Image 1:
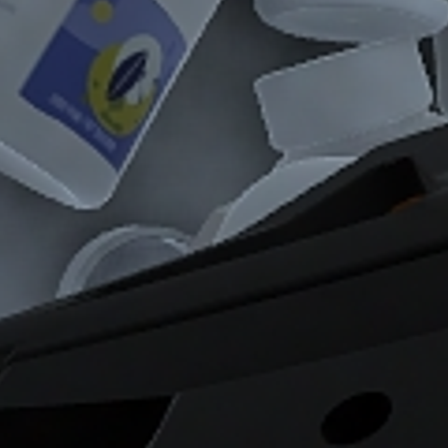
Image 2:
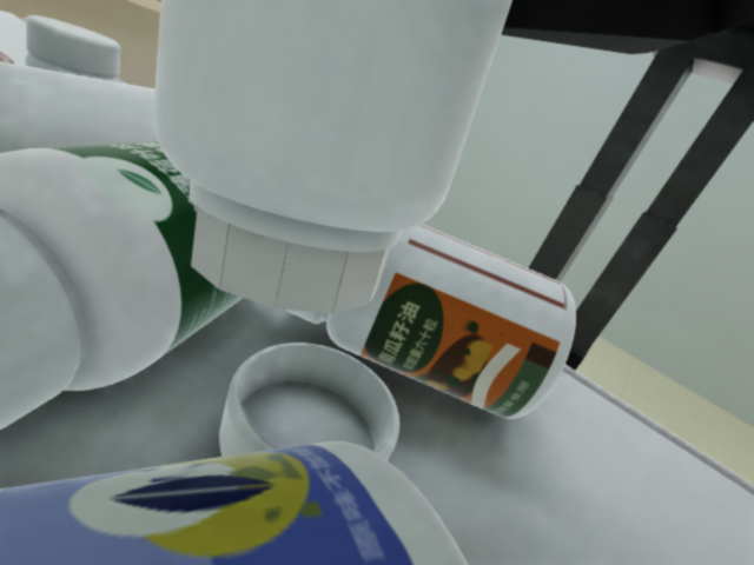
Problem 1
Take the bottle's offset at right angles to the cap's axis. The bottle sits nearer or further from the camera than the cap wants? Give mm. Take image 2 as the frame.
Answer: Nearer, 2.8 mm.
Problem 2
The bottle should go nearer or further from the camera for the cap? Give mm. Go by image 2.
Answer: Further, 2.8 mm.
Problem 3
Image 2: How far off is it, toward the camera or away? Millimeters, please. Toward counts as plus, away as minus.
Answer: +2.8 mm
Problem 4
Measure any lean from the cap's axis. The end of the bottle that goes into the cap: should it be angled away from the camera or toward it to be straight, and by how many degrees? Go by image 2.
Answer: Away from the camera, 5°
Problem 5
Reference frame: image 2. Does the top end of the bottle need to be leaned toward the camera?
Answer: Yes
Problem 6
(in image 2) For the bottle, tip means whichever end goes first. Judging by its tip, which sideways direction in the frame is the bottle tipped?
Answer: Right
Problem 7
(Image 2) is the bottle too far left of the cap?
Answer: yes
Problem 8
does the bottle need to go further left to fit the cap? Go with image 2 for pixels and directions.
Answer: no
